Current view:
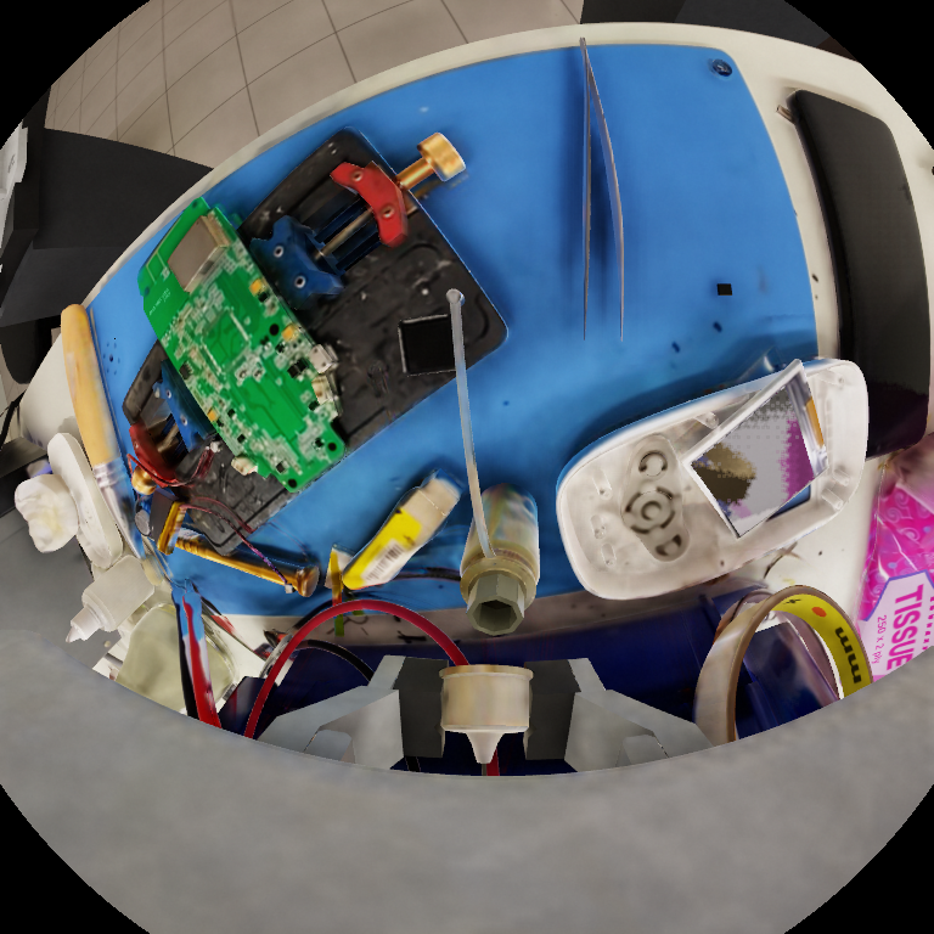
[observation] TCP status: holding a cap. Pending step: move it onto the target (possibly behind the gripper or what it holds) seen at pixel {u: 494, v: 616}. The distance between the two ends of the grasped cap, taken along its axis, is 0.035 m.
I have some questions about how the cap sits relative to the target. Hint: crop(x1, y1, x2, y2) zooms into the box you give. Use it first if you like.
crop(350, 550, 600, 800)
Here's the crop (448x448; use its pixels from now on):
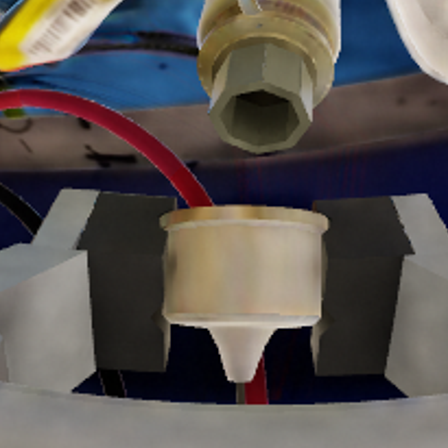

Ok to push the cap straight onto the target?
No. Swing the cap's back end 6° to the left and 26° toward the viewer, pivoting on its leading end. Shift the cap 2 mm toward the viewer. Then guide it straight on.

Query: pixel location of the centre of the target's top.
(259, 119)

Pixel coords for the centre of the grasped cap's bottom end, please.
(244, 223)

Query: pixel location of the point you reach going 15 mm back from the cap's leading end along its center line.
(241, 345)

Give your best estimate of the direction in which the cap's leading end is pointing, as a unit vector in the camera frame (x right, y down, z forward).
[0.04, -0.75, 0.67]

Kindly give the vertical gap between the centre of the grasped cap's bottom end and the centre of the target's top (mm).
17

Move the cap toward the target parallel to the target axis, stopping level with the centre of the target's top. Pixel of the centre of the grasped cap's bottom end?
(256, 128)

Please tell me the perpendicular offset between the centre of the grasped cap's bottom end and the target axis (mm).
2
